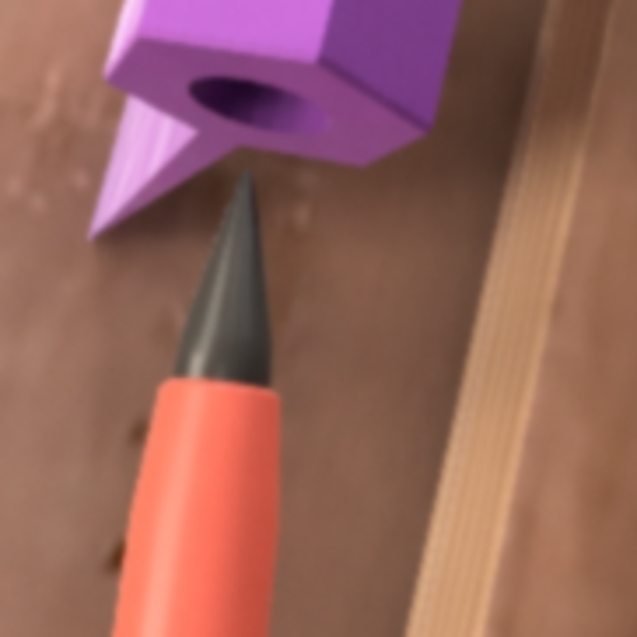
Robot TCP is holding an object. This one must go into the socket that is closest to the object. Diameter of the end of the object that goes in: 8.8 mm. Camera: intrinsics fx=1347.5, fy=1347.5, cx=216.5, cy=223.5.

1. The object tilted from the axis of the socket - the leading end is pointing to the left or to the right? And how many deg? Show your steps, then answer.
Leading end at (247, 171)
20 mm back along its center line: (208, 495)
If it were straight, that would be at (165, 486)
The difference has a component of 43.7 px to the right
At about 16.85 px/mm, that's 43.7 / 16.85 = 2.6 mm
Its back end leans asin(2.6 / 20) = 7° that way, so its leading end points to the left
Answer: Left, 7°
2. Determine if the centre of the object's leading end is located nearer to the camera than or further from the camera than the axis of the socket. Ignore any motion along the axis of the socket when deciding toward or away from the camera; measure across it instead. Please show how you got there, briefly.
Leading end at (247, 171), socket at (259, 106)
Gap along the axis ≈ 5.0 mm
Pushed straight in, it lands at (266, 96)
Its miss has a component of 11.8 px nearer to the camera
Scale that way ≈ 4.72 px/mm
Offset = 11.8 / 4.72 = 2.5 mm
Answer: Nearer
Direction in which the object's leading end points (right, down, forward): [0.12, -0.97, 0.22]
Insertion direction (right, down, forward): [0.25, -0.95, 0.21]
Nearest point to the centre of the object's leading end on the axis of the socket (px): (240, 179)
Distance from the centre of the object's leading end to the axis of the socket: 2.5 mm
